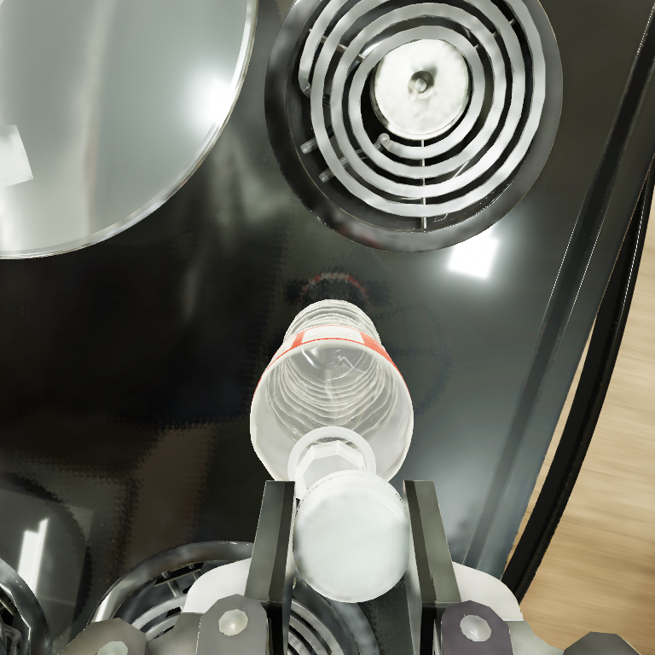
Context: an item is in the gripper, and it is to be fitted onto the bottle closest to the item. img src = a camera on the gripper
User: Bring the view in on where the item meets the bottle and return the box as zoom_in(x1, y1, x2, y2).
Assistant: zoom_in(230, 360, 500, 630)
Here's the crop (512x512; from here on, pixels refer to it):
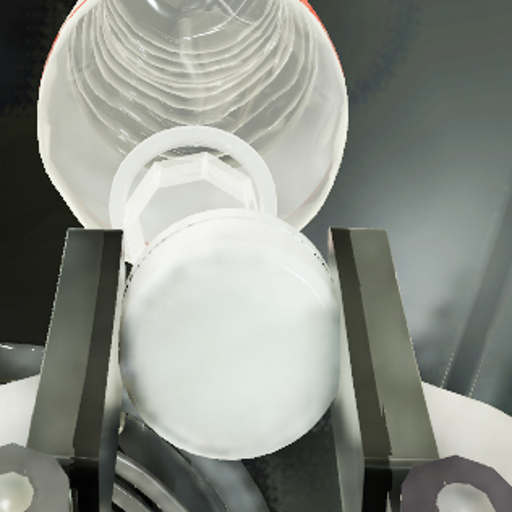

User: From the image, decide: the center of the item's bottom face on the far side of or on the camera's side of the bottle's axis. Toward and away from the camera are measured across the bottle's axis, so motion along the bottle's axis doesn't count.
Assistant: camera's side

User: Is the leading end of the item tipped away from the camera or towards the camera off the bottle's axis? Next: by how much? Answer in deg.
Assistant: away, 8 degrees

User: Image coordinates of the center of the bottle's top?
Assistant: [194, 236]

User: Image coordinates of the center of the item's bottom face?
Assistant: [229, 312]

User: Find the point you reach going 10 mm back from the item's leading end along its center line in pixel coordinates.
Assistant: [230, 347]

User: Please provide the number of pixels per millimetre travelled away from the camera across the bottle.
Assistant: 5.7

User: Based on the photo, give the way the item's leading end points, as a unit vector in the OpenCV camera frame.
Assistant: [0.04, -0.05, 1.00]

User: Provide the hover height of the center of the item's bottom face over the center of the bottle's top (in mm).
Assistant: 31.5 mm

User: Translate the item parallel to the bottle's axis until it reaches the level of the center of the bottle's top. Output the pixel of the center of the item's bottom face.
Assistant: [225, 202]

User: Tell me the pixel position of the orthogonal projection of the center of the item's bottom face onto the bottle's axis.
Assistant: [190, 353]

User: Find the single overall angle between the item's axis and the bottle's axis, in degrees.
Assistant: 8 degrees
